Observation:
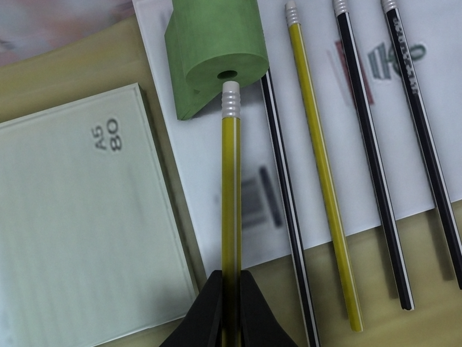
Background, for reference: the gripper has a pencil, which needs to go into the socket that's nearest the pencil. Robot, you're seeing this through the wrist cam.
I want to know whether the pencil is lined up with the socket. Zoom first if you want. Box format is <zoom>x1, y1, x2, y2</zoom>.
<zoom>170, 20, 290, 140</zoom>
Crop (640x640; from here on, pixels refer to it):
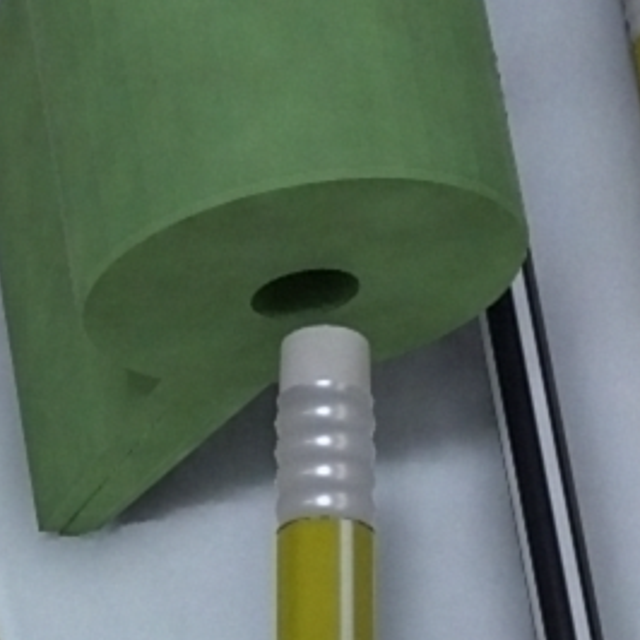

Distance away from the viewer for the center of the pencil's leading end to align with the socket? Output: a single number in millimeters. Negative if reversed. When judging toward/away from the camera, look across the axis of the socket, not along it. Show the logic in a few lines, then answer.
Leading end at (325, 338), socket at (305, 294)
Gap along the axis ≈ 5.5 mm
Pushed straight in, it lands at (312, 269)
Its miss has a component of 23.9 px toward the viewer
Scale that way ≈ 5.64 px/mm
Offset = 23.9 / 5.64 = 4.2 mm
So: 4.2

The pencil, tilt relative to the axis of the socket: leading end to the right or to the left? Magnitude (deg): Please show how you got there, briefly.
Leading end at (325, 338)
10 mm back along its center line: (325, 465)
If it were straight, that would be at (347, 466)
The difference has a component of 21.9 px to the left
At about 13.54 px/mm, that's 21.9 / 13.54 = 1.6 mm
Its rear end leans asin(1.6 / 10) = 9° that way, so its leading end points to the right
So: 9° right

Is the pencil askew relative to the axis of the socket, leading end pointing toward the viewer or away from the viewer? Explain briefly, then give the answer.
If it were straight, the pencil would be seen about 68° from end-on
It's seen about 64° from end-on
Its rear end leans 68 - 64 = 4° toward the viewer, so its leading end points away from the viewer
So: away

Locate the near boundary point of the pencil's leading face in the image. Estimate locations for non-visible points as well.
(322, 317)

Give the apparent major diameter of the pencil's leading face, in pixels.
89

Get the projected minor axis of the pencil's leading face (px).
41

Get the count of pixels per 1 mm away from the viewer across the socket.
5.4

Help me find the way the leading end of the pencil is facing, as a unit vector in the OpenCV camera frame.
[0.00, -0.99, 0.17]
